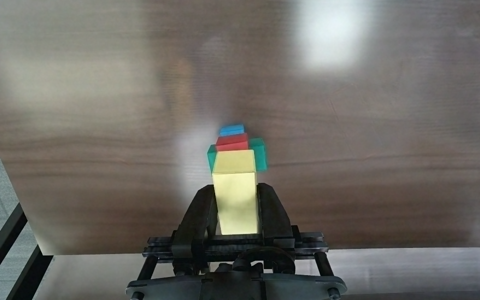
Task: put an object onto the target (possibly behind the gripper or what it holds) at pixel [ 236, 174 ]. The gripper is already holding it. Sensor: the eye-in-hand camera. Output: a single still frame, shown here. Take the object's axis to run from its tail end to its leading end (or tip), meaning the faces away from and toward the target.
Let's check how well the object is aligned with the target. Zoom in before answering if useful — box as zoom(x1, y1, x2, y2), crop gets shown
zoom(170, 100, 300, 230)
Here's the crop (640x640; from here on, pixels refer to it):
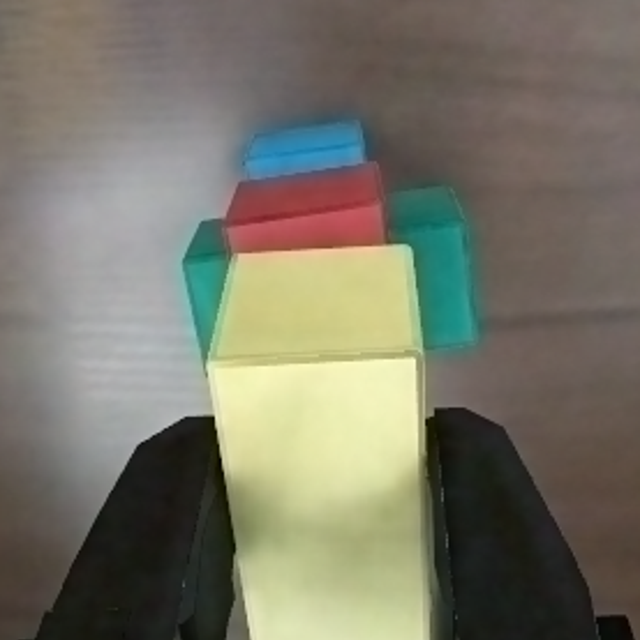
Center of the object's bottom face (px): [332, 402]
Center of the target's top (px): [328, 367]
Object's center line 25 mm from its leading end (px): [331, 510]
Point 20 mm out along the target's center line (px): [328, 420]
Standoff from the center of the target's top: 13.5 mm
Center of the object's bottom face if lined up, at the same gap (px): [328, 402]
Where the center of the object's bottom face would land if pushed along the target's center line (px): [332, 367]
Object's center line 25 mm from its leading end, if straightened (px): [332, 483]
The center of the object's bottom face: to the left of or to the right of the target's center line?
Right
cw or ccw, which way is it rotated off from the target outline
cw
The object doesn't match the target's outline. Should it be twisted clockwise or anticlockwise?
anticlockwise
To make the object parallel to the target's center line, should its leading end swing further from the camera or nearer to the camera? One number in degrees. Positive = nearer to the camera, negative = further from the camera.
-11.2
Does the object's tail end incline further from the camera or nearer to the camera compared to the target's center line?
Further
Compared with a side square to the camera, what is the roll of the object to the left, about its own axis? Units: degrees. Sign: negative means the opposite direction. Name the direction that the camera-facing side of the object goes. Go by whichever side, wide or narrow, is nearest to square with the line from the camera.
3.9
